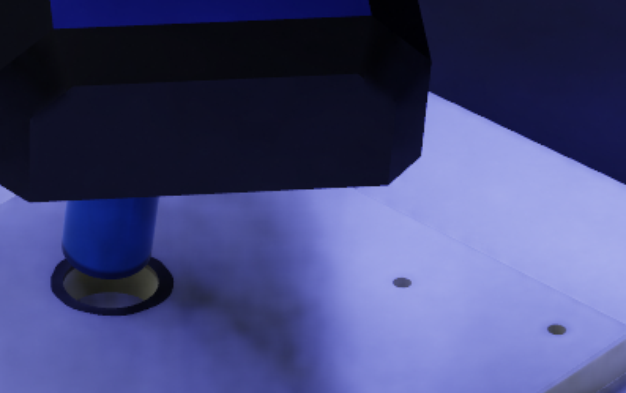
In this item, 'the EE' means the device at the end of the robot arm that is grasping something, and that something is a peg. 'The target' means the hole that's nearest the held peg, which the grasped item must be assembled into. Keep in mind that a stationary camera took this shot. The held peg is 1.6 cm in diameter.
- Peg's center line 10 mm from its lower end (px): (111,208)
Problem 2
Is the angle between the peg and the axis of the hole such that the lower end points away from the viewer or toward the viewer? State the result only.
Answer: Away
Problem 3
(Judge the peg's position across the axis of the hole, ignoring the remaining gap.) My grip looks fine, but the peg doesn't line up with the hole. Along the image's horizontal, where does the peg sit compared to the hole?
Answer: To the left of it.
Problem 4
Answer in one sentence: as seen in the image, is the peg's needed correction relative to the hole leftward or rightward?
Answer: Its needed correction is rightward.
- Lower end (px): (106,248)
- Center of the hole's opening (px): (110,281)
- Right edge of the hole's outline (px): (159,281)
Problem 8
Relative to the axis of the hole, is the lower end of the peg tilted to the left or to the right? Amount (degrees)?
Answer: 5 degrees left
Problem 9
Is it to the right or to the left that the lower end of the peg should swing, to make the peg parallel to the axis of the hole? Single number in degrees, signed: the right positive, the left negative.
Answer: +5
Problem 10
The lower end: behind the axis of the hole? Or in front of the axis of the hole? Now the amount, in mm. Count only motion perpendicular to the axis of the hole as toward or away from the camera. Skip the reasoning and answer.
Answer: 5 mm in front
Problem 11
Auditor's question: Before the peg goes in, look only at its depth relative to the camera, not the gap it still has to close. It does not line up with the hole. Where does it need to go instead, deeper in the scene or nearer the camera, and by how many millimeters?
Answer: Deeper in the scene, 5 mm
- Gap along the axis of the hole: 10 mm
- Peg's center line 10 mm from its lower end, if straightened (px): (106,200)
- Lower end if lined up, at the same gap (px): (111,234)
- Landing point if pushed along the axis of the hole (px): (106,295)
